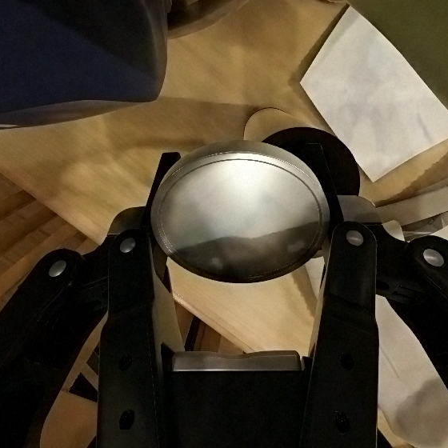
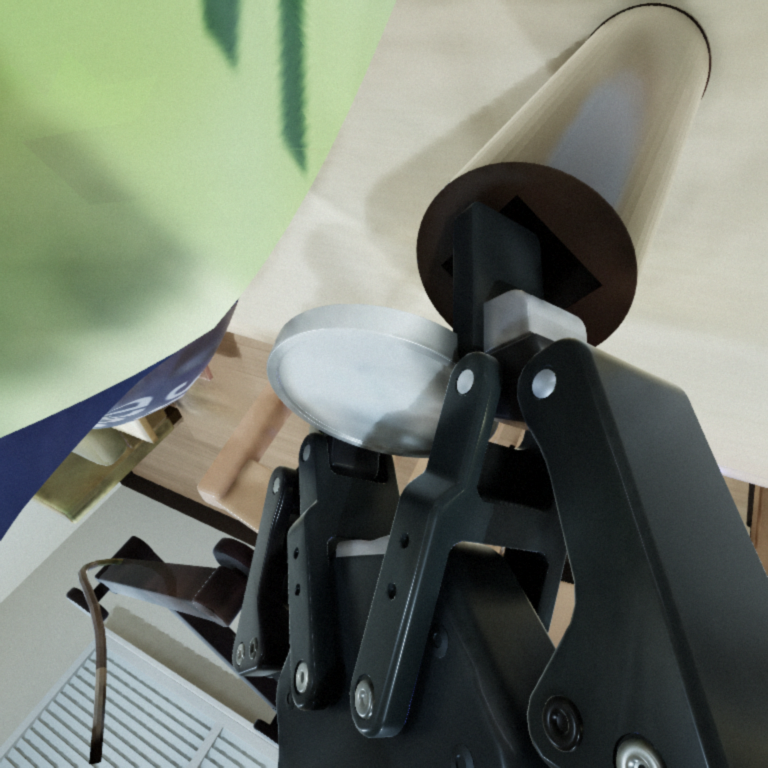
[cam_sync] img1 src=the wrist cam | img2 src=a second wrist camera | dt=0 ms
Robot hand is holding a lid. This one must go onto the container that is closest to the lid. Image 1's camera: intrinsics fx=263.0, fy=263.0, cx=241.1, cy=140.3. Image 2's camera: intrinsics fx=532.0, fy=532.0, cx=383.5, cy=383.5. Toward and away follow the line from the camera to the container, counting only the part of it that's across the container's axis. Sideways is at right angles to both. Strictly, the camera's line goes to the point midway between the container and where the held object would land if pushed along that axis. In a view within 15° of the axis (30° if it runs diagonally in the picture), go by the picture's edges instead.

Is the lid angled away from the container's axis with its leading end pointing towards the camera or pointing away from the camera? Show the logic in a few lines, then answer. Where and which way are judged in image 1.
If it were straight, the lid would be seen about 25° from end-on
It's seen about 43° from end-on
Its back end leans 43 - 25 = 18° away from the camera, so its leading end points towards the camera
Final answer: Towards

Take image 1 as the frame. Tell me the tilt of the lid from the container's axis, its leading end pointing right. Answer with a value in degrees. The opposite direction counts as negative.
4

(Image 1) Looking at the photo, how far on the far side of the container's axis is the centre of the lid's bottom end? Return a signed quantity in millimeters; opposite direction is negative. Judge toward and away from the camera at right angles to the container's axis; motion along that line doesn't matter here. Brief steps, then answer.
Image 1: leading end at (240, 212), container at (300, 186)
Image 2: leading end at (386, 380), container at (516, 274)
Let g be the gap along the axis, d the offset away from image 1's camera, and s the offset to the right in image 1
s ≈ -25.0 mm
In image 1 it looks -1.8 mm out along the axis: 0.38 g + 0.89 d + 0.24 s = -1.8
In image 2 it looks 36.7 mm out along the axis: 0.58 g + 0.16 d - 0.8 s = 36.7
Solving: g = 31.2 mm, d = -8.6 mm
Final answer: -8.6
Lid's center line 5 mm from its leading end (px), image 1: (240, 223)
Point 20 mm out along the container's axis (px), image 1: (310, 204)
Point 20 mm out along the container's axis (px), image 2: (487, 320)
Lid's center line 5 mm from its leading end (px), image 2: (381, 397)
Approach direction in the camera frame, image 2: [0.47, -0.64, 0.61]
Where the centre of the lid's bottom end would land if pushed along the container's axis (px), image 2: (438, 310)
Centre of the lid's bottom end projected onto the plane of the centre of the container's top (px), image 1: (242, 182)

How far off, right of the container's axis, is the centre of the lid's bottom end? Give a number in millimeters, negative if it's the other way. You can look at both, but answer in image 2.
-11.6

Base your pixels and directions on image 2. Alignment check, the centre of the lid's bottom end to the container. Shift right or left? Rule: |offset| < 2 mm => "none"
Right

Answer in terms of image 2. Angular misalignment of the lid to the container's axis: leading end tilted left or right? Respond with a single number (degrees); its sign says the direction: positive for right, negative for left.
-17

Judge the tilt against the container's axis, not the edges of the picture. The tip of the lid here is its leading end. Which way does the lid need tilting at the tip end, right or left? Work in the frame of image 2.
Right
